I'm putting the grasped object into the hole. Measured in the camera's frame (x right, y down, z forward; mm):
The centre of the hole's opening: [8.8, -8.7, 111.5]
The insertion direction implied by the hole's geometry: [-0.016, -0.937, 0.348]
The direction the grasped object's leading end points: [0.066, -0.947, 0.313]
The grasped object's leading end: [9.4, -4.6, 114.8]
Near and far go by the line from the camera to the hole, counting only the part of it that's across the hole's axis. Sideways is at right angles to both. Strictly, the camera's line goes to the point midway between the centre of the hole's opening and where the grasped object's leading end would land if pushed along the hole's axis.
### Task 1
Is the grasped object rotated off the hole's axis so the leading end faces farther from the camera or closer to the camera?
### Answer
Closer
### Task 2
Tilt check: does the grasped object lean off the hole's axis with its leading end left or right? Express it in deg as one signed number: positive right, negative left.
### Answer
5
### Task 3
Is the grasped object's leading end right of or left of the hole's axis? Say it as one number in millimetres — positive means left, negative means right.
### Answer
-0.1
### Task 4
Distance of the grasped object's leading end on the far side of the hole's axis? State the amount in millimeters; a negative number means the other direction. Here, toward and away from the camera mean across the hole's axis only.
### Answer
4.5
